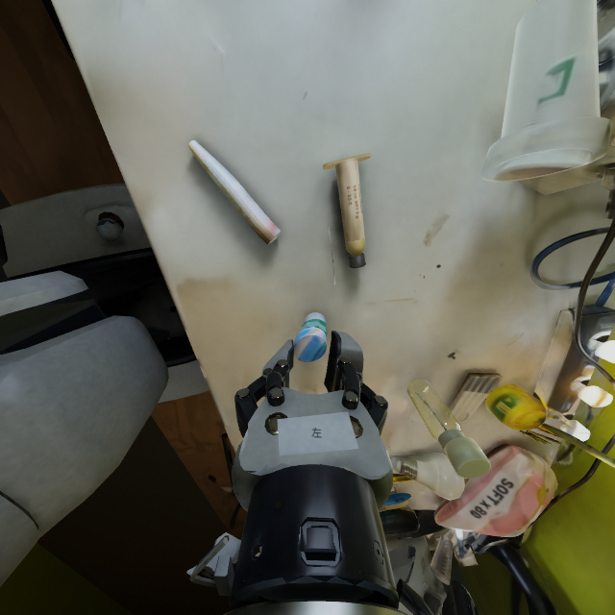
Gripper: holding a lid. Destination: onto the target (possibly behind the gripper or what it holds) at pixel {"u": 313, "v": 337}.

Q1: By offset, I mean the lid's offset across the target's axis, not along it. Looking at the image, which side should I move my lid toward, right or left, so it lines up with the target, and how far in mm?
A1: Right, 3 mm
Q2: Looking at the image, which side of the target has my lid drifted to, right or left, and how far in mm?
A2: Left, 3 mm
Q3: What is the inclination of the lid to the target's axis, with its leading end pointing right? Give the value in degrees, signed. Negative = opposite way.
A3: -0.4
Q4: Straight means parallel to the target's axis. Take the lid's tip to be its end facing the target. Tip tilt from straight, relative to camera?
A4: 5.4° toward the camera.
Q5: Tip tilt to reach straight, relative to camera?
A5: 5.4° away from the camera.
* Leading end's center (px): (310, 340)
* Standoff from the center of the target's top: 5 mm
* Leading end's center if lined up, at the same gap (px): (313, 340)
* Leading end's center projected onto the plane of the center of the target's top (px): (310, 337)
